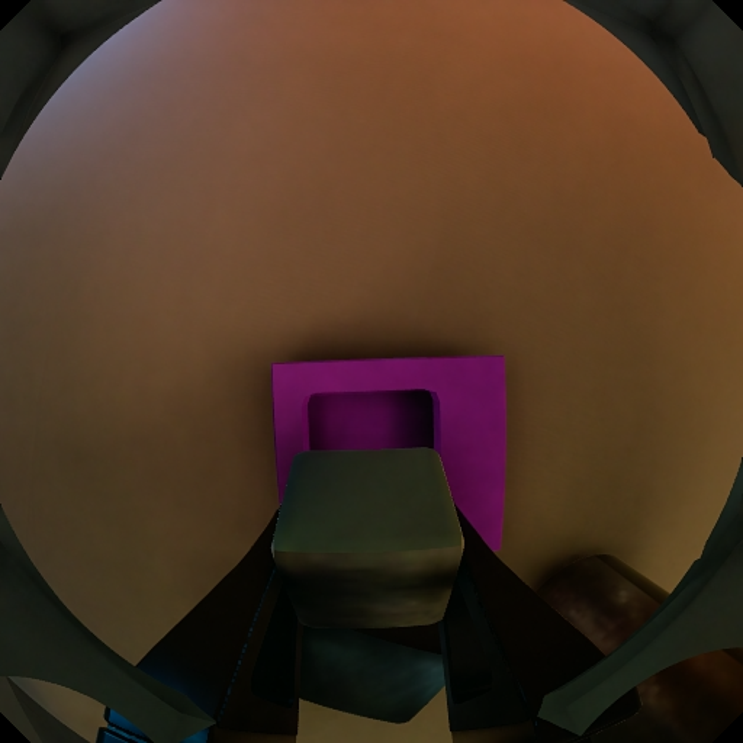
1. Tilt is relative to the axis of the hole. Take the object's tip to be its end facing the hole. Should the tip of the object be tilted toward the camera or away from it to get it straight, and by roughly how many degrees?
Away from the camera, 26°

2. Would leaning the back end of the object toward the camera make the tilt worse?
No

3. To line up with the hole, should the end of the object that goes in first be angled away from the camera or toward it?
away

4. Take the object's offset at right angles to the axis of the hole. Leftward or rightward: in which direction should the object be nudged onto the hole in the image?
Rightward

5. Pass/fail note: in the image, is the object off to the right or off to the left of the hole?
Off to the left

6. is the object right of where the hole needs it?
no

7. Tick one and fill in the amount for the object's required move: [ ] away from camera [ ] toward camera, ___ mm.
Toward camera, 9 mm
